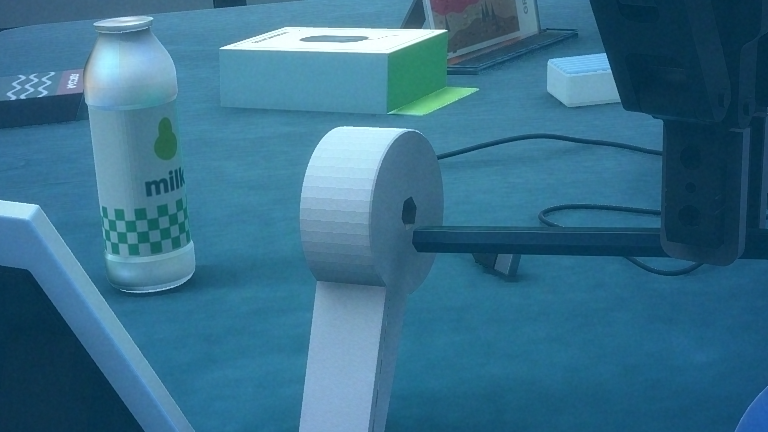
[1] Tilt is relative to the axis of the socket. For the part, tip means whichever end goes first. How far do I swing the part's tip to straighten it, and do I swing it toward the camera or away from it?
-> 7°, toward the camera
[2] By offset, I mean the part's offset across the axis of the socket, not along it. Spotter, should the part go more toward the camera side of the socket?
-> No
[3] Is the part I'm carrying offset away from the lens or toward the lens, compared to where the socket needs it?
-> It's offset toward the lens.
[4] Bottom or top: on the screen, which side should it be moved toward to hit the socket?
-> top
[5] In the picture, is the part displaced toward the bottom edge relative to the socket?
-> Yes
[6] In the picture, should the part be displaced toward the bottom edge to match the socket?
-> No
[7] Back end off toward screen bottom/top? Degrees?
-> Toward screen top, 3°
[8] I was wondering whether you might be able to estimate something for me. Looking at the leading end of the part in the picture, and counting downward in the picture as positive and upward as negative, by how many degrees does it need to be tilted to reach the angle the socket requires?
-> -3°
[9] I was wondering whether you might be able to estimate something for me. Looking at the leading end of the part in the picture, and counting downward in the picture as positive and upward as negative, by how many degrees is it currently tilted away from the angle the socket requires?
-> +3°
